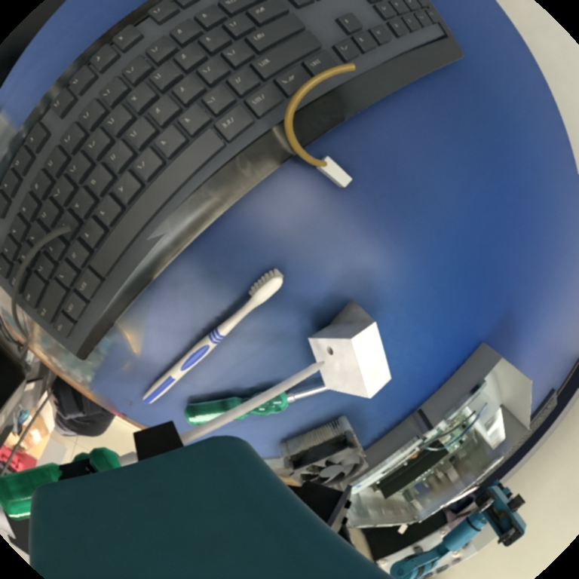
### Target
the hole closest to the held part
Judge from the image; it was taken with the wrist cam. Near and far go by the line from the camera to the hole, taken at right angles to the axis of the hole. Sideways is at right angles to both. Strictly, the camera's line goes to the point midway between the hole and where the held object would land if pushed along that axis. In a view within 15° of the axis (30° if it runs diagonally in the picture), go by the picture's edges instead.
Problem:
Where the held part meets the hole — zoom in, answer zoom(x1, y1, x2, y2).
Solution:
zoom(270, 290, 370, 390)
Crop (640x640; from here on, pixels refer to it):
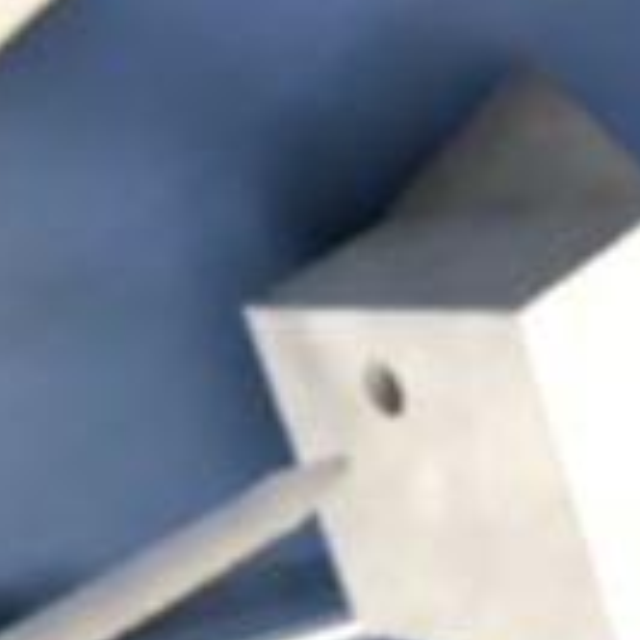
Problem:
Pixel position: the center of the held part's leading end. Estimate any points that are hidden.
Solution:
(346, 460)
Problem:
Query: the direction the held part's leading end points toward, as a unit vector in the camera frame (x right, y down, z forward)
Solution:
[0.74, -0.24, 0.63]
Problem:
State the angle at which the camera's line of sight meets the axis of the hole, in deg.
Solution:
55°
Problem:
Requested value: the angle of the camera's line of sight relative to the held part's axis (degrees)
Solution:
51°
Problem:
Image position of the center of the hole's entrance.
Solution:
(383, 388)
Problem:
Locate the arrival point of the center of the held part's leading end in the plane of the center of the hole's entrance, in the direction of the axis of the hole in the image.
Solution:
(365, 448)
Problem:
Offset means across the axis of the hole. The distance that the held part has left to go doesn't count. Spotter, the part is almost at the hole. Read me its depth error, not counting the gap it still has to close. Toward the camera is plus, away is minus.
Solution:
-10 mm
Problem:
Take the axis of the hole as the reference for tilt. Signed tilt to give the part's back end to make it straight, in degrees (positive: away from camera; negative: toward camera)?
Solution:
+7°
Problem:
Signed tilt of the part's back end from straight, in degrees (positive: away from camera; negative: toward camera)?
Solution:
-7°
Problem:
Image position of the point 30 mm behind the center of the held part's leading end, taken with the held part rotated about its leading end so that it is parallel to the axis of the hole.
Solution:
(150, 589)
